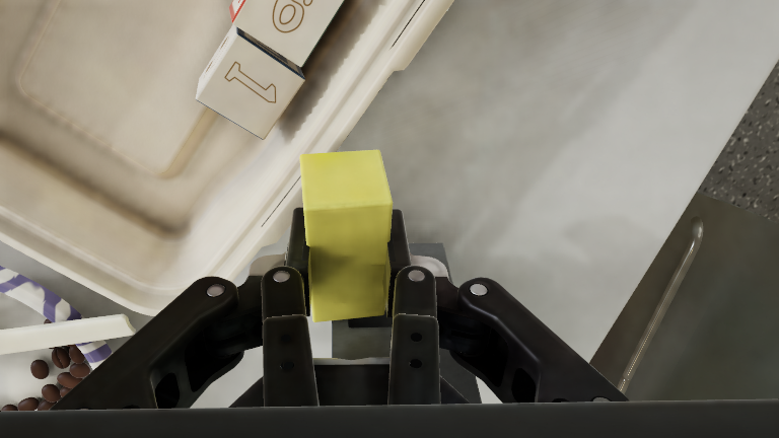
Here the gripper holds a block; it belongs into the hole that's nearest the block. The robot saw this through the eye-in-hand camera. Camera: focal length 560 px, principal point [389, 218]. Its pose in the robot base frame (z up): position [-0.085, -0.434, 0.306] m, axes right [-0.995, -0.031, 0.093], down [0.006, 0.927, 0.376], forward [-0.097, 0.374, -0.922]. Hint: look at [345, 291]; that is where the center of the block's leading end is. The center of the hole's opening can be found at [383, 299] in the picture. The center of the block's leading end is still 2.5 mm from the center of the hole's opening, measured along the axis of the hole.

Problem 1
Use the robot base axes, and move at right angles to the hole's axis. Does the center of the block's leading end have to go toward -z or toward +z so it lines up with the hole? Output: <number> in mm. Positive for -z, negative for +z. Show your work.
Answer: Move to the right ≈ 15.5 mm, along [-1.00, 0.02, 0.07]
Move away from the viewer ≈ -1.4 mm, along [-0.07, -0.27, -0.96]
z: 15.5 × 0.07 + -1.4 × -0.96 = 2.4 mm
=> -2.4
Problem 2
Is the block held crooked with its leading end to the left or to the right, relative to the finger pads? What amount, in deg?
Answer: 2° right
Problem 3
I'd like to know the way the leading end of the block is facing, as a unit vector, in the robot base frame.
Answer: [-0.01, 0.92, -0.39]
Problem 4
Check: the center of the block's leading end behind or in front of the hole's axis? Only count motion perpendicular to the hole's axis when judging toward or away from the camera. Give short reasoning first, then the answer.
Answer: Leading end at [345, 291], hole at [383, 299]
Gap along the axis ≈ 2.5 mm
Pushed straight in, it lands at [345, 295]
Its miss has a component of 2.4 px away from the viewer
Scale that way ≈ 1.79 px/mm
Offset = 2.4 / 1.79 = 1.3 mm
=> Behind
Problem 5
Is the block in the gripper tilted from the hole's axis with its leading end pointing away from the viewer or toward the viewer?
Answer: Away
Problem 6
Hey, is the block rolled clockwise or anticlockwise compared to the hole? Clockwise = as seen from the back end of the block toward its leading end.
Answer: Anticlockwise
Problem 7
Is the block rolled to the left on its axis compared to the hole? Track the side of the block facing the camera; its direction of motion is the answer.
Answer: No
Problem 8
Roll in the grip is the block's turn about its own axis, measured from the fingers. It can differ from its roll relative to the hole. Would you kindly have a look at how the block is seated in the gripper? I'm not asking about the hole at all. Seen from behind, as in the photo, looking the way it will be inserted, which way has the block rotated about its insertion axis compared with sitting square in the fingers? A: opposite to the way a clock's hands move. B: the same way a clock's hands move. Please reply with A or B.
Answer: A
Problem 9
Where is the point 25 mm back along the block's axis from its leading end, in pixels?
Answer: [345, 249]
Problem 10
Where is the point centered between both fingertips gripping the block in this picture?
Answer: [346, 229]
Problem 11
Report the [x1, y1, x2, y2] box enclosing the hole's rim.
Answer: [346, 273, 424, 328]
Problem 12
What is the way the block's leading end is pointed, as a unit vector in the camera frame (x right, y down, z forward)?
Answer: [-0.05, 0.71, 0.70]
